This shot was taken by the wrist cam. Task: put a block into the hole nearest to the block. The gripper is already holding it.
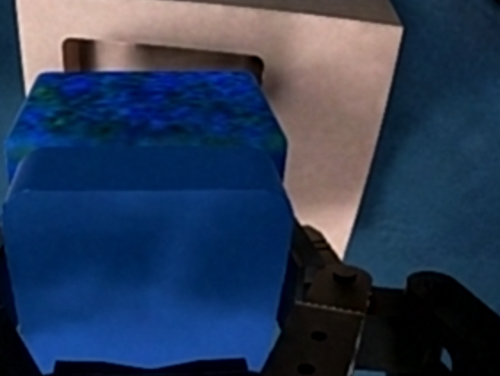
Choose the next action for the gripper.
Tilt the block's back end 10° to the left and 11° further from the camera, pivoting on its leading end. Then push it straight in.
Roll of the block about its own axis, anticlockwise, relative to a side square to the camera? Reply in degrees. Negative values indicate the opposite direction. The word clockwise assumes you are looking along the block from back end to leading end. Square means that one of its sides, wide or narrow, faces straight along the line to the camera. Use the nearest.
-1
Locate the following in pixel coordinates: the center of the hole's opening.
[158, 133]
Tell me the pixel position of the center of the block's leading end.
[145, 168]
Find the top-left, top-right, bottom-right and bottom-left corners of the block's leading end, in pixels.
[34, 71], [256, 70], [239, 249], [51, 250]
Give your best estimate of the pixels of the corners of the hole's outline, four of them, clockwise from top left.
[61, 36], [265, 56], [244, 218], [74, 194]
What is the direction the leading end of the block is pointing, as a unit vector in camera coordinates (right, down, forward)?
[-0.01, -0.43, 0.90]
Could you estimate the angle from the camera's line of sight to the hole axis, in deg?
35
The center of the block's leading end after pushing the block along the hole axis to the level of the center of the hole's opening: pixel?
[158, 134]
